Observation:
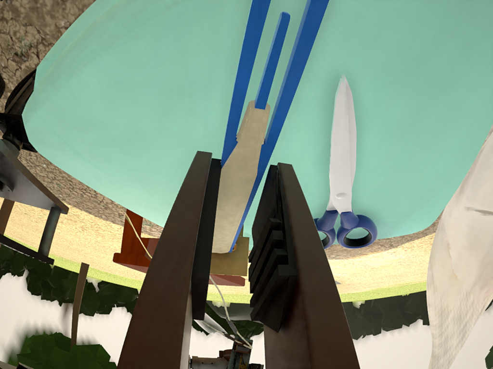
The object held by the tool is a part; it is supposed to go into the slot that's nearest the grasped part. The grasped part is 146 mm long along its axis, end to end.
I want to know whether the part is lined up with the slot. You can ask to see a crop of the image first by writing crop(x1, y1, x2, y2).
crop(170, 200, 270, 300)
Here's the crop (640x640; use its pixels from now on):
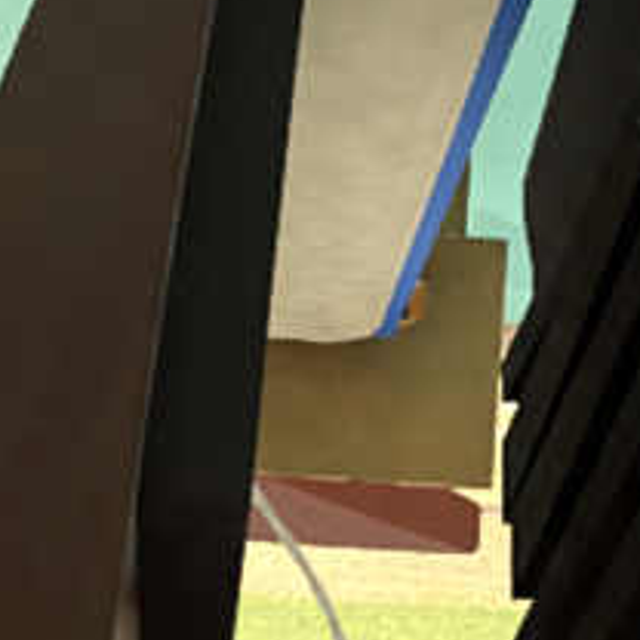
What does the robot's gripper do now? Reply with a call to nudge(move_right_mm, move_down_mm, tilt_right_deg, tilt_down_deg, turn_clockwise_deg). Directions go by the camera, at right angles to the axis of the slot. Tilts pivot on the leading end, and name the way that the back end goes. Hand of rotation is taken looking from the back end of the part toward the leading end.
nudge(2.3, -2.5, -4, 17, 0)
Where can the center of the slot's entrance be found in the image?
(343, 295)
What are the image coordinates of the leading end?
(316, 323)
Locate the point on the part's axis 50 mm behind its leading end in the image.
(386, 52)
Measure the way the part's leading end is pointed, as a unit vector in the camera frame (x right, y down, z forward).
[-0.18, 0.55, 0.82]
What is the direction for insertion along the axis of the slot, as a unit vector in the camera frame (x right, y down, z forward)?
[-0.12, 0.28, 0.95]
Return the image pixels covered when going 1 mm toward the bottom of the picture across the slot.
11.5
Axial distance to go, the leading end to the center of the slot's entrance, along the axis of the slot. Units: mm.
Can't tell exactly from nearly end-on: probably 0 to 5 mm. A look from the side would help.
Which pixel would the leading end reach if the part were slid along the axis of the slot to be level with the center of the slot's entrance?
(316, 323)
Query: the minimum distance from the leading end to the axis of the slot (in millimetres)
3.4 mm
